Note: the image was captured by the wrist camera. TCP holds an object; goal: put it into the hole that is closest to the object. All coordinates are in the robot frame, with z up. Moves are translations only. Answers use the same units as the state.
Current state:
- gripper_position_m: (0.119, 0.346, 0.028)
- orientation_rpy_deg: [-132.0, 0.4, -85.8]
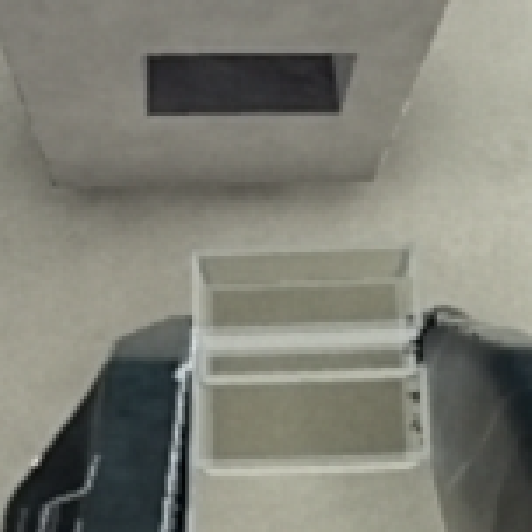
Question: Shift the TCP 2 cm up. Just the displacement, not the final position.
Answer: (0.000, 0.000, 0.020)
